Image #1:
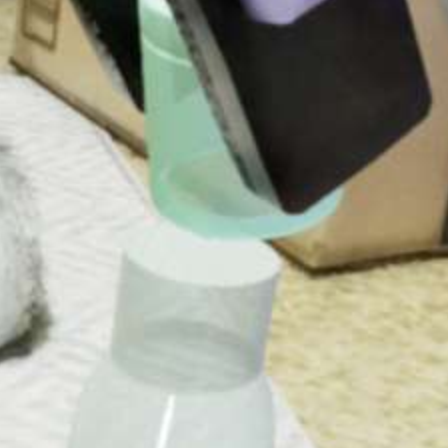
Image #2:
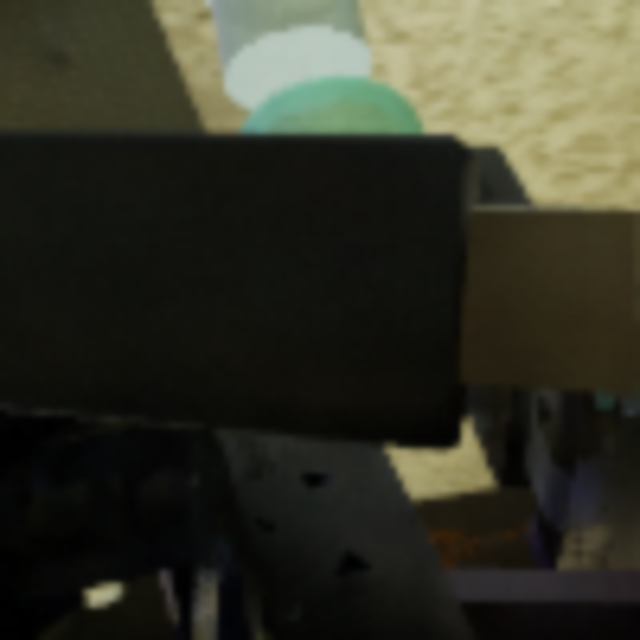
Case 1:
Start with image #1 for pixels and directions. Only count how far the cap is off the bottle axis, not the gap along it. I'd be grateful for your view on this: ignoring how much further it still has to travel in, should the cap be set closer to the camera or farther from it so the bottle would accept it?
closer
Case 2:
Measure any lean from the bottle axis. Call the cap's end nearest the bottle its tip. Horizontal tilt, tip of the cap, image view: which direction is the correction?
Left
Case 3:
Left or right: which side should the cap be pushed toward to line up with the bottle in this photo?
left
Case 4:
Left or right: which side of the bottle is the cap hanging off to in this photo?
right
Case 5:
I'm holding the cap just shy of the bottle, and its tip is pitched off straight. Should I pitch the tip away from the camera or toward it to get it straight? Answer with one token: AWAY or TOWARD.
TOWARD
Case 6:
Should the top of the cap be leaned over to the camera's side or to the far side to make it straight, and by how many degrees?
To the far side, 12 degrees.
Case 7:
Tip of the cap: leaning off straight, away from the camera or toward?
Away
